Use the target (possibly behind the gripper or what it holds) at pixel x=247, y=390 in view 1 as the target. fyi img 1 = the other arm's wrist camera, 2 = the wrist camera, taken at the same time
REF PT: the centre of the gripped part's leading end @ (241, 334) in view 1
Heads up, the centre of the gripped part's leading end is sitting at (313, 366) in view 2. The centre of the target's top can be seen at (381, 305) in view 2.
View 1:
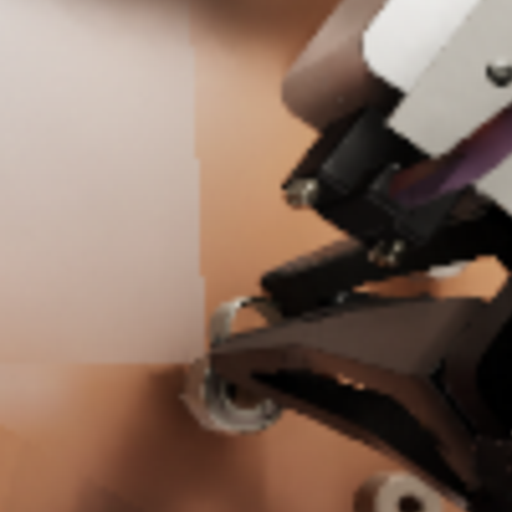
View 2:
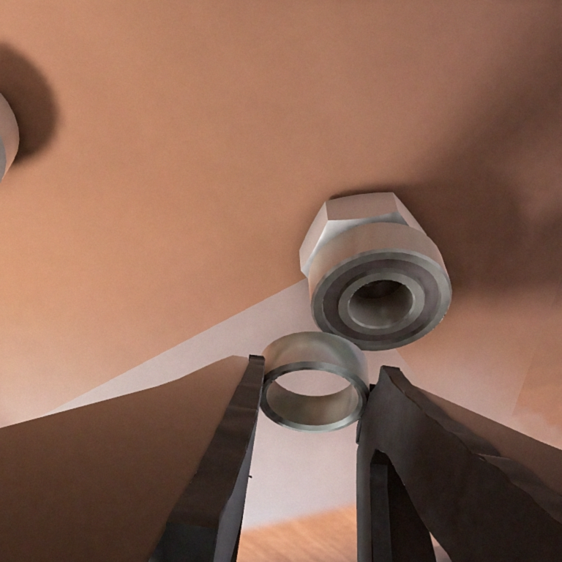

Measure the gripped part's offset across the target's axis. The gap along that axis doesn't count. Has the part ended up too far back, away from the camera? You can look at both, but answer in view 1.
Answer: No

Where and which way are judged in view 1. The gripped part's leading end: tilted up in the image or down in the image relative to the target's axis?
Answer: down

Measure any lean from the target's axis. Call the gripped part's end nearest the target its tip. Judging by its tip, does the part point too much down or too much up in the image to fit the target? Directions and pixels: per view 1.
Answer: down

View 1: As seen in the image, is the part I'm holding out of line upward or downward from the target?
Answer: upward

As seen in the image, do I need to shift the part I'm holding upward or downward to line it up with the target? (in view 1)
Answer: downward
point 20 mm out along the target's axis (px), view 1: (306, 388)
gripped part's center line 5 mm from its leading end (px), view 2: (312, 391)
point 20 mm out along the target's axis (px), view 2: (401, 412)
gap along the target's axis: 3.0 mm
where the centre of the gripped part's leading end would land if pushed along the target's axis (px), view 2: (312, 352)
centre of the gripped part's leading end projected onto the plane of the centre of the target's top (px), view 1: (232, 334)
